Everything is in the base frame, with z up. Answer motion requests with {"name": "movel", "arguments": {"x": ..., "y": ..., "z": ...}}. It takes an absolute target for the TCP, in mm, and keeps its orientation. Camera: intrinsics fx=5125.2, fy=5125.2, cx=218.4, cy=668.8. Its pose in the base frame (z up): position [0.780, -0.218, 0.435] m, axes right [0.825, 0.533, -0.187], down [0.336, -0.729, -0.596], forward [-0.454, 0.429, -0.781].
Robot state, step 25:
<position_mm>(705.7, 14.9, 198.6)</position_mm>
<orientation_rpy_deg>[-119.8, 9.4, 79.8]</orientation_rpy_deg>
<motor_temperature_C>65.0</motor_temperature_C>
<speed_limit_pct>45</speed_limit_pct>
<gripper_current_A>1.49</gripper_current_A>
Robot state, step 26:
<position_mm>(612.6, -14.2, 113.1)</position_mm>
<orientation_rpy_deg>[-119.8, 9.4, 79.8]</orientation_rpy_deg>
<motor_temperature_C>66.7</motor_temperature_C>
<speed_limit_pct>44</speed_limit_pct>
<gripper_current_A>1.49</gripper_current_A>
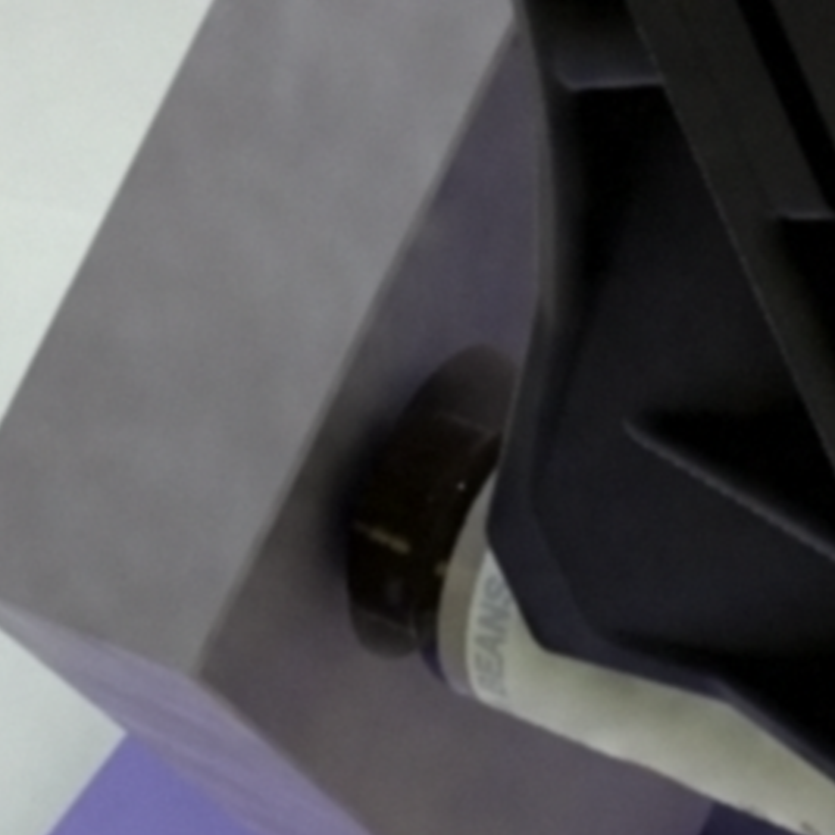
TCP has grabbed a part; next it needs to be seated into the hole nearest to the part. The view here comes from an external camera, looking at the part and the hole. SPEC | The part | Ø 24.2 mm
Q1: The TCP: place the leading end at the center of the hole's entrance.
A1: {"name": "movel", "arguments": {"x": 609.7, "y": -6.6, "z": 104.4}}
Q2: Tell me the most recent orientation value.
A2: [-119.8, 9.4, 79.8]
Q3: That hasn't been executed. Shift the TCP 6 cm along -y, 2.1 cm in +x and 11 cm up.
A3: {"name": "movel", "arguments": {"x": 633.6, "y": -74.2, "z": 223.1}}
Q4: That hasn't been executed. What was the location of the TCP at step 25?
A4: (705.7, 14.9, 198.6)
